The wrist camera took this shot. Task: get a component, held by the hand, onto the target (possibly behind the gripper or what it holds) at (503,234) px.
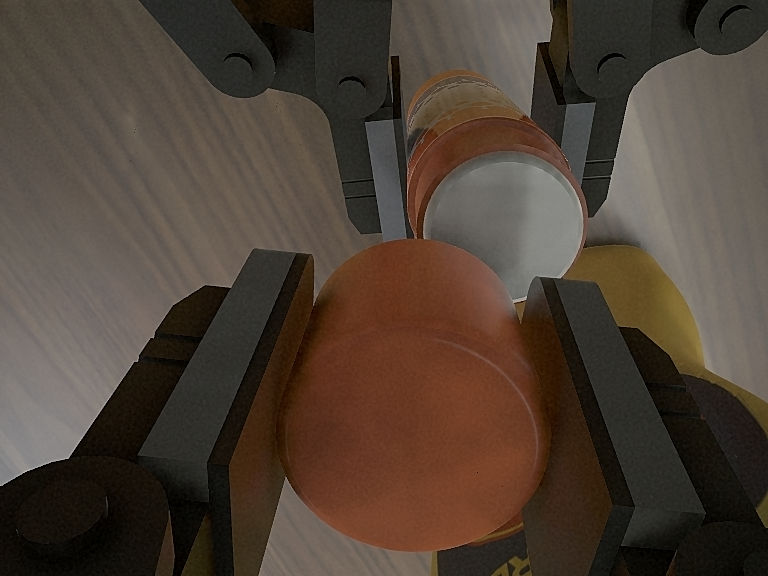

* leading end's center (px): (413, 337)
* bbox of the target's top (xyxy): [423, 154, 583, 306]
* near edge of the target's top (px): (492, 155)
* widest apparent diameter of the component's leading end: 209 px
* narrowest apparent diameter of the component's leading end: 187 px
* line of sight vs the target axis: 20 deg
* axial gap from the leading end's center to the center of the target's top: 12.7 mm
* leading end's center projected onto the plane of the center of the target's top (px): (413, 298)

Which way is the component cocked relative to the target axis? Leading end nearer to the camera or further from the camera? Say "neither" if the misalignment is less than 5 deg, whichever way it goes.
neither

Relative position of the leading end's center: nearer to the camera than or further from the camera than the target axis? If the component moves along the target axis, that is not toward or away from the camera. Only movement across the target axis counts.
further

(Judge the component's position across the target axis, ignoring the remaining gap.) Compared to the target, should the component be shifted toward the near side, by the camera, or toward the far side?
Toward the near side, 7.5 mm.

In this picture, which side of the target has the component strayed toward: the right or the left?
It has strayed toward the left.

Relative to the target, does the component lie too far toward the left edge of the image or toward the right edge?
It lies too far toward the left edge.
